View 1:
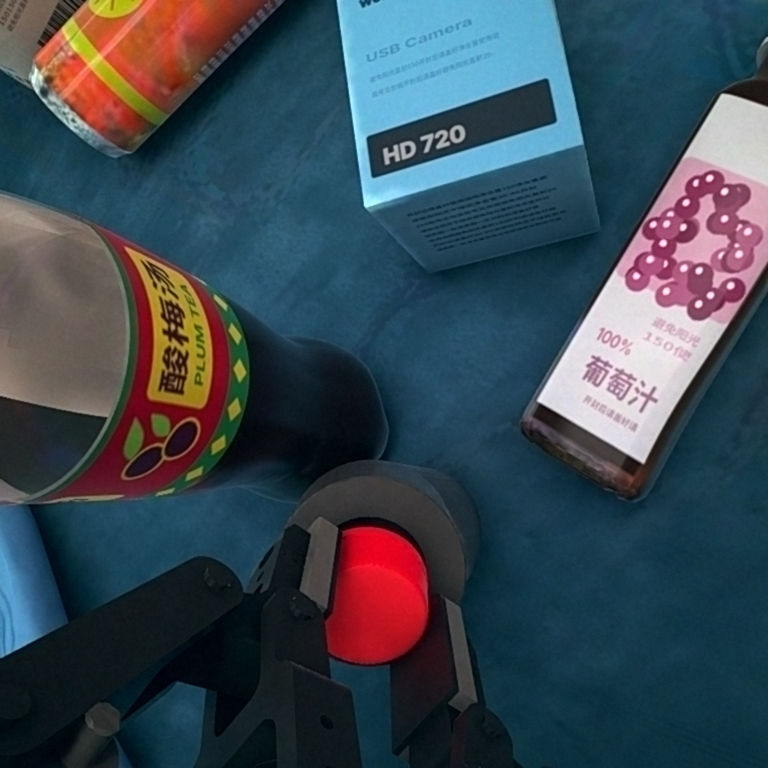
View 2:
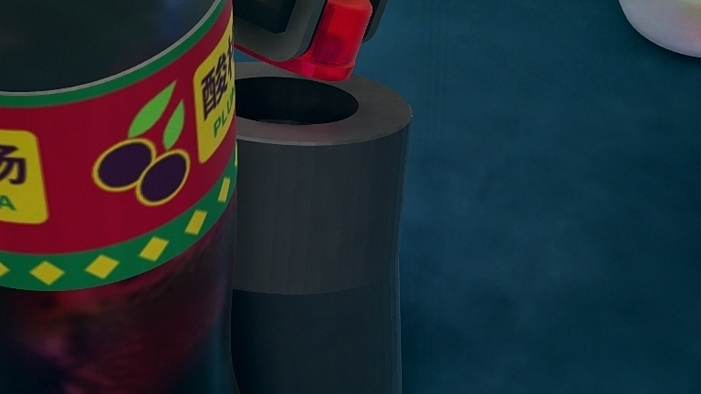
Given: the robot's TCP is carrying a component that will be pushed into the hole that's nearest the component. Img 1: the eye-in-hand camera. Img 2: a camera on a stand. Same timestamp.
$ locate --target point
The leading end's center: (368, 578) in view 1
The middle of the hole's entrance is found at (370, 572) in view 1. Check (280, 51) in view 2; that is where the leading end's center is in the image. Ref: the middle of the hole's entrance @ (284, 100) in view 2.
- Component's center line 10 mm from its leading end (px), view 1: (366, 600)
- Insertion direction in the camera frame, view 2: [-0.08, 0.94, 0.34]
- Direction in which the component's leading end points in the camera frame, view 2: [-0.35, 0.89, 0.28]
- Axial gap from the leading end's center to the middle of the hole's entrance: 10.9 mm
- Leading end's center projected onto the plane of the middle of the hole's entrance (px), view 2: (276, 100)
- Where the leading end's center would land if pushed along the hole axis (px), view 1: (368, 566)
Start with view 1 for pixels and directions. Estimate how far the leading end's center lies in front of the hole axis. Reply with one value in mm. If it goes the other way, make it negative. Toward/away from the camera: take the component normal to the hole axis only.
1.7
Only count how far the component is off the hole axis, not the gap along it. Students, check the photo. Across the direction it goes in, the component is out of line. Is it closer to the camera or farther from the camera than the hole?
Closer
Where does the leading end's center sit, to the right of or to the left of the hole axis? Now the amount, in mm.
Left, 0.4 mm
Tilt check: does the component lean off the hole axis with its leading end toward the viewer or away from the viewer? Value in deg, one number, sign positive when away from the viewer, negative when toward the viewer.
-16
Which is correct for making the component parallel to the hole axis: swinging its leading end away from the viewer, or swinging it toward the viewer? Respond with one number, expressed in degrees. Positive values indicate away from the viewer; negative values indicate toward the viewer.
16
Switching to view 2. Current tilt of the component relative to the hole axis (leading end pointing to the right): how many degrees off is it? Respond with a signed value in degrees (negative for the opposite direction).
-16
